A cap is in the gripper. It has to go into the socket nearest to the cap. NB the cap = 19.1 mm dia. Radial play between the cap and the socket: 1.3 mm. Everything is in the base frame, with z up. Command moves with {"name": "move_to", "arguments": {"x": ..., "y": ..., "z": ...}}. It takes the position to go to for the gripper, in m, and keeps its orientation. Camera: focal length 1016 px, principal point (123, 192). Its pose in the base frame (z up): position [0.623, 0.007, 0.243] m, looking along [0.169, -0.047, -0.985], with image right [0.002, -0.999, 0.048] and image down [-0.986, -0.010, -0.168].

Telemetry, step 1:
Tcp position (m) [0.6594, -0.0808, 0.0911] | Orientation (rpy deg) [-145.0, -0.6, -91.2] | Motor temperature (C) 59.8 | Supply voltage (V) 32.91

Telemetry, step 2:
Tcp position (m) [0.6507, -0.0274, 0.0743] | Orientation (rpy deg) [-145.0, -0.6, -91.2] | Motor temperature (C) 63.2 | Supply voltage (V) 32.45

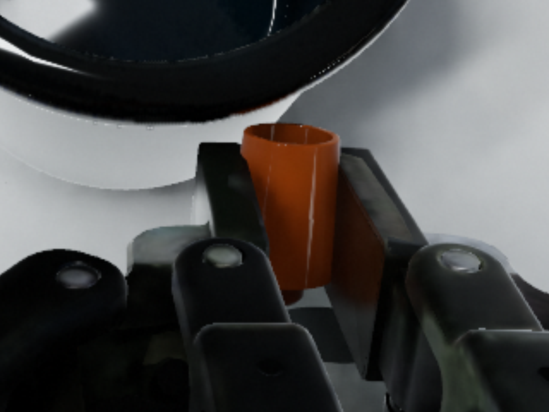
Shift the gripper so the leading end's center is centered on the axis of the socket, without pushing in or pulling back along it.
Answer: {"name": "move_to", "arguments": {"x": 0.6509, "y": -0.0372, "z": 0.0739}}
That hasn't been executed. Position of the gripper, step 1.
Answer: [0.6594, -0.0808, 0.0911]
